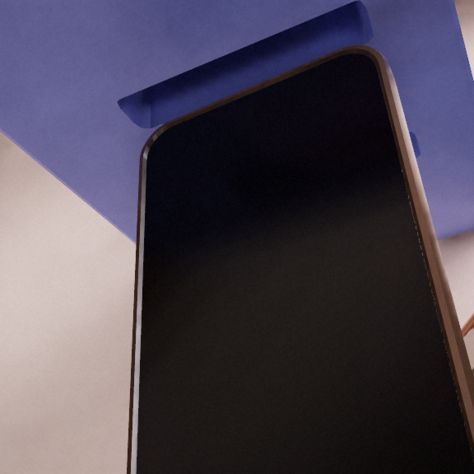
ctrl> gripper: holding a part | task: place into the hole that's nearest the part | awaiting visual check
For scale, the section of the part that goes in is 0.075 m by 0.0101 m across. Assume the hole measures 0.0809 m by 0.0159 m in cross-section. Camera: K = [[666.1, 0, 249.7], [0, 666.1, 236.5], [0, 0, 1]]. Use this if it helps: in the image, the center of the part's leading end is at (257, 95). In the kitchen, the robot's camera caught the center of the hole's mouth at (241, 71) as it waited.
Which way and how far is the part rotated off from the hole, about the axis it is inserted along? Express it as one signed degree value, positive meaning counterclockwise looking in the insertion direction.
+2°
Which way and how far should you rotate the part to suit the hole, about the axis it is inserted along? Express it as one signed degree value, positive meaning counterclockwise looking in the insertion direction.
-2°
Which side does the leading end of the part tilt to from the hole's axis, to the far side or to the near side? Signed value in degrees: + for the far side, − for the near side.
1
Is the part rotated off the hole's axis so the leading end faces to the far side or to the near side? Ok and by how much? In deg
1° to the far side
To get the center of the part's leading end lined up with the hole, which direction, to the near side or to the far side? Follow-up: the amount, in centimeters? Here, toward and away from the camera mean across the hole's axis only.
0.41 cm to the far side
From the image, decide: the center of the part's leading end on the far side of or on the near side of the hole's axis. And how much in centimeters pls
0.41 cm to the near side
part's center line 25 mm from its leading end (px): (263, 161)
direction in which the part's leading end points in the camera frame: [-0.06, -0.83, 0.56]
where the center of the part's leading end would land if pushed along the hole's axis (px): (253, 59)
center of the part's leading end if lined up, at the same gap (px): (244, 106)
